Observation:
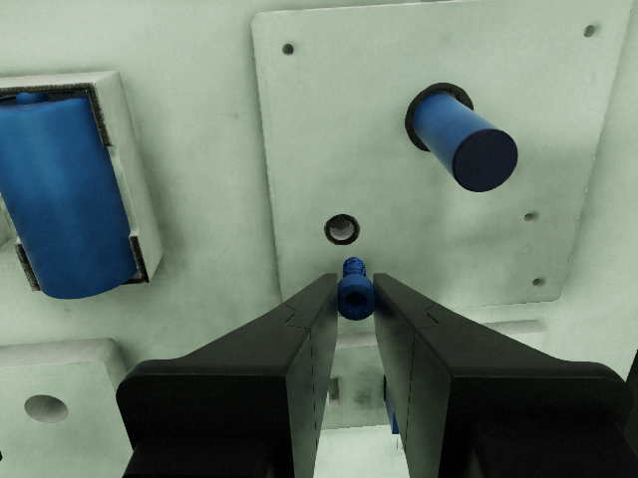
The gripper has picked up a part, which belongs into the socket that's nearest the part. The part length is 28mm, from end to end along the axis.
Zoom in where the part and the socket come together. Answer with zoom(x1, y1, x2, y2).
zoom(250, 160, 420, 330)
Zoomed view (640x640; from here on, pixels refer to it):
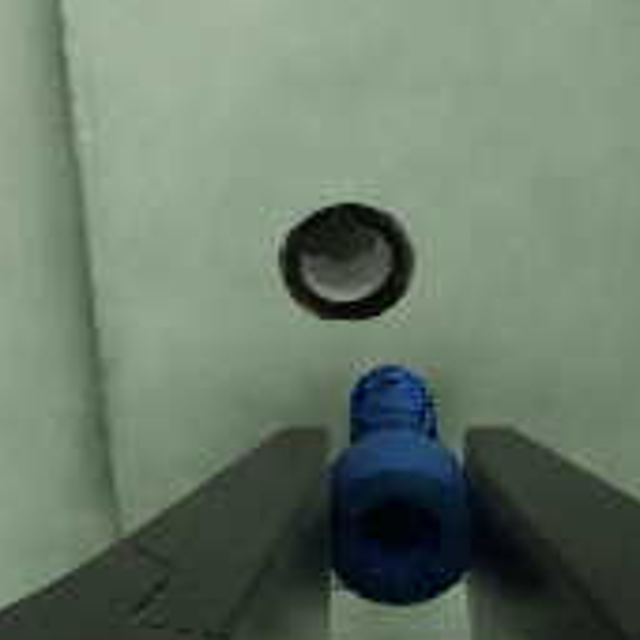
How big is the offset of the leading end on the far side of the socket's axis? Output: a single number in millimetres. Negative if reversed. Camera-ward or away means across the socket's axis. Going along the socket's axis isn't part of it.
+11.9
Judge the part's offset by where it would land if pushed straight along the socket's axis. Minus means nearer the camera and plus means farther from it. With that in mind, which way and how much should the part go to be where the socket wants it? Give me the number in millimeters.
-11.9 mm
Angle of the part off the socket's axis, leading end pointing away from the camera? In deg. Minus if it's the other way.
+10
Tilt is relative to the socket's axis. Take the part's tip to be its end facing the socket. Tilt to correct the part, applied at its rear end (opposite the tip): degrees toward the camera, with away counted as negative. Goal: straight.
-10°
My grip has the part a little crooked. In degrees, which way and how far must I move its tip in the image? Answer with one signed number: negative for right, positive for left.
3°
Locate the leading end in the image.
(391, 404)
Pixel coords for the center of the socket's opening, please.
(346, 264)
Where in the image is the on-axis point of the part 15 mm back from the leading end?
(395, 471)
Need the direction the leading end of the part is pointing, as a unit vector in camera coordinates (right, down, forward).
[0.05, -0.33, 0.94]
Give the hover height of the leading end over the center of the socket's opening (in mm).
7.0 mm
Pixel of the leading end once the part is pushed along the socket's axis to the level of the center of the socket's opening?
(382, 366)
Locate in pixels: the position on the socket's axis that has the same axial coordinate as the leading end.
(354, 299)
